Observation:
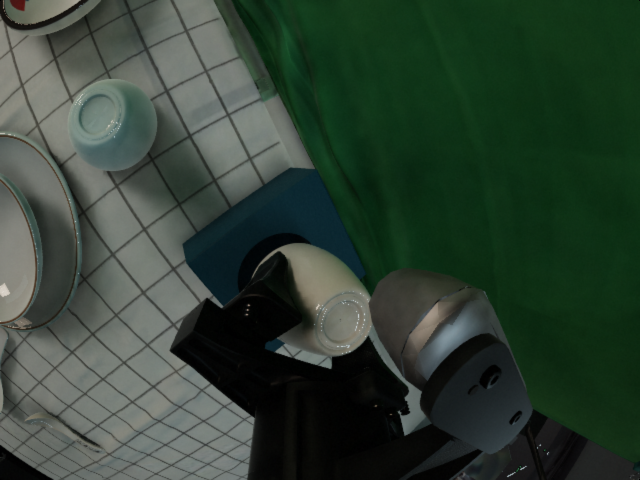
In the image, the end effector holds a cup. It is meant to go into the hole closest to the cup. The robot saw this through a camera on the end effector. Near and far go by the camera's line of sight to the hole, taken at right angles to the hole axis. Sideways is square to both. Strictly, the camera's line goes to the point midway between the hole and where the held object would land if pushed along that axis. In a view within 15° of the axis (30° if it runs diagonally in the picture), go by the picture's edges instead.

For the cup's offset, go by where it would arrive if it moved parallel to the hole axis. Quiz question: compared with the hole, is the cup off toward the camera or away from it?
Away from it
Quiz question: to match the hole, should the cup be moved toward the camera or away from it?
Toward it
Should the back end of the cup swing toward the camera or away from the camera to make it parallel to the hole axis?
Away
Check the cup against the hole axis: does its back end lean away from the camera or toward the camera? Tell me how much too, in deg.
Toward, 11 degrees
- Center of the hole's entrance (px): [281, 276]
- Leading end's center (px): [295, 289]
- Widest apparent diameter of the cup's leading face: 94 px
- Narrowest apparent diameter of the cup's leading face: 85 px
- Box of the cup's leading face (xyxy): [248, 242, 336, 333]
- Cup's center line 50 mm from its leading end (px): [324, 309]
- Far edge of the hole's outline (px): [306, 299]
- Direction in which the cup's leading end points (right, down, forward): [-0.44, -0.09, 0.89]
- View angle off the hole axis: 33 degrees
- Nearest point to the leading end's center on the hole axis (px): [293, 287]
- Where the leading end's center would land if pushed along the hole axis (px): [283, 278]
